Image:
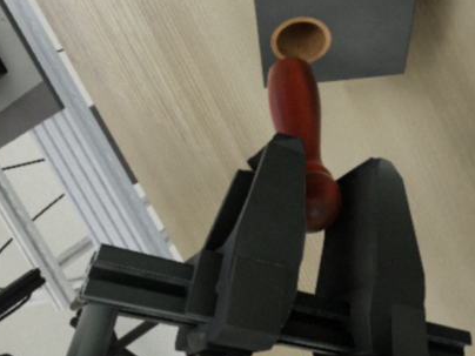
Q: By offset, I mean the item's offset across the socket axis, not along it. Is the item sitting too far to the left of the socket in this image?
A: Yes
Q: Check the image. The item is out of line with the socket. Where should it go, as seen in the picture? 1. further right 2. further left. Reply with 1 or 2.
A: 1
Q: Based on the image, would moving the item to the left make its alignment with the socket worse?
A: Yes
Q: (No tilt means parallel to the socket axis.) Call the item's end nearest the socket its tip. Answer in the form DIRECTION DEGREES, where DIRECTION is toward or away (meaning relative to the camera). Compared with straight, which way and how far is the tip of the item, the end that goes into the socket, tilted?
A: away 9
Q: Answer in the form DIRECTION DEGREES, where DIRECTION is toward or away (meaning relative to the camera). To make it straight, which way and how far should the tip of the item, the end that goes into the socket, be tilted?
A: toward 9
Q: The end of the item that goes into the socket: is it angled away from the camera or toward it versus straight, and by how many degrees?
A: Away from the camera, 9°
